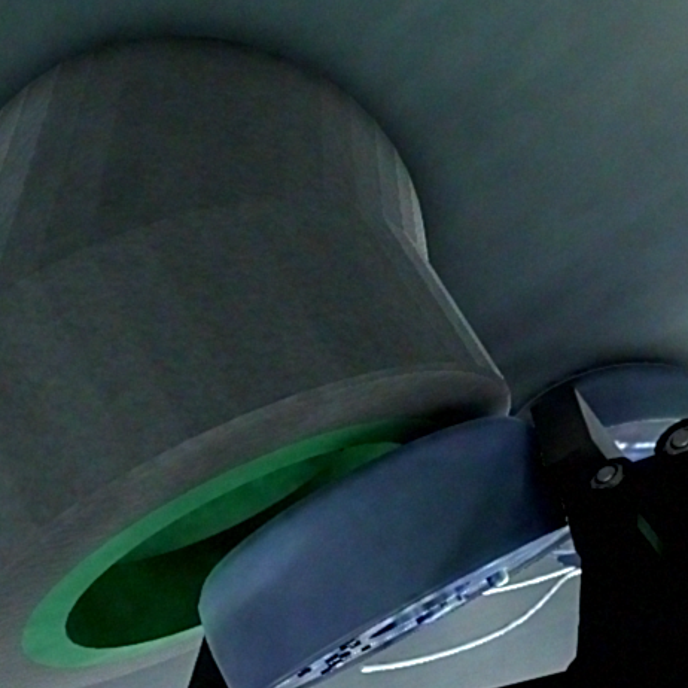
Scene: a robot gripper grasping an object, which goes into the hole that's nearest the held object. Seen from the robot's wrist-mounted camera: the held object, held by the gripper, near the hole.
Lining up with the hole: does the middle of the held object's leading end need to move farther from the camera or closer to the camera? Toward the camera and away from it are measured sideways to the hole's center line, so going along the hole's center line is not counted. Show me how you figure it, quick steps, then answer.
Leading end at (364, 511), hole at (257, 552)
Gap along the axis ≈ 4.8 mm
Pushed straight in, it lands at (351, 487)
Its miss has a component of 12.4 px closer to the camera
Scale that way ≈ 1.63 px/mm
Offset = 12.4 / 1.63 = 7.6 mm
=> Farther
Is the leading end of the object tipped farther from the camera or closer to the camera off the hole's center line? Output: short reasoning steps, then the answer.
If it were straight, the object would be seen about 75° from end-on
It's seen about 78° from end-on
Its back end leans 78 - 75 = 3° farther from the camera, so its leading end points closer to the camera
=> Closer
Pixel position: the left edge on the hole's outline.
(82, 647)
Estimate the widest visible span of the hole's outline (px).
395 px
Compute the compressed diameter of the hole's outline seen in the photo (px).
110 px
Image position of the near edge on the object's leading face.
(355, 461)
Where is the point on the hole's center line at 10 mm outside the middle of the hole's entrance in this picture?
(282, 601)
